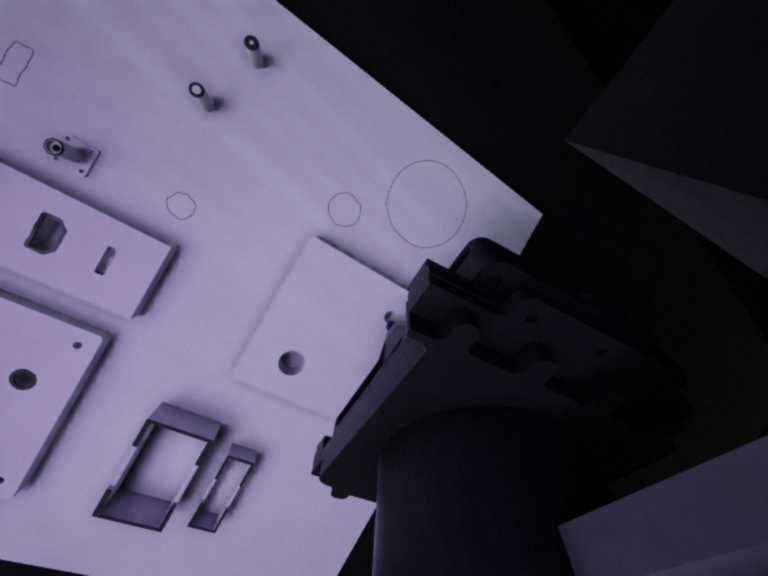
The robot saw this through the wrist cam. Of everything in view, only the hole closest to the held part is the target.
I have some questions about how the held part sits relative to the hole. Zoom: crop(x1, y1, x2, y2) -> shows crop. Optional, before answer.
crop(350, 280, 450, 380)
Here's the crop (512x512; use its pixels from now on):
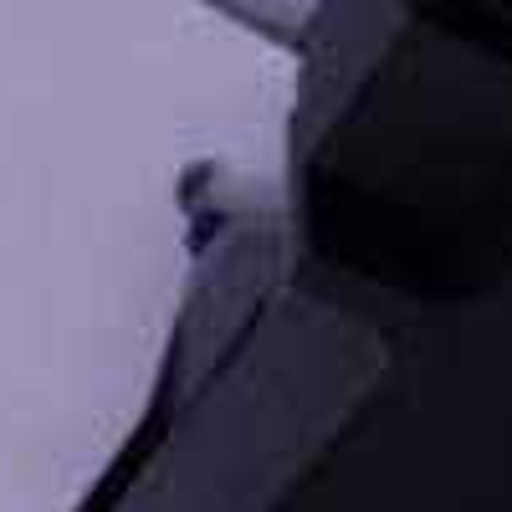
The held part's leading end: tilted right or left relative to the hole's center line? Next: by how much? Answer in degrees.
Hard to tell from this view: somewhere between 33 degrees left and 27 degrees right. I'd look again from closer, or from another side.
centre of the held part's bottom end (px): (212, 236)
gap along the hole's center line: 2 mm
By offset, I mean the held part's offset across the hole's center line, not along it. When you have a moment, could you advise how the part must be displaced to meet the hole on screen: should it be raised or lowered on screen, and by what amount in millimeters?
Raised, 6 mm
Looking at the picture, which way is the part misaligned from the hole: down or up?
Down
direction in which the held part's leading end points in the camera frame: [-0.23, -0.21, 0.95]
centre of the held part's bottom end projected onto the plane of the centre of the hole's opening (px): (207, 231)
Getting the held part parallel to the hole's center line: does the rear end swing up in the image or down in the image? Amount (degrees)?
Unclear from this view: probably between 52 degrees up and 8 degrees down. I'd look again from closer, or from another side.
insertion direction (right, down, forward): [-0.25, -0.14, 0.96]
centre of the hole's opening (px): (207, 191)
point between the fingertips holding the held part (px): (265, 260)
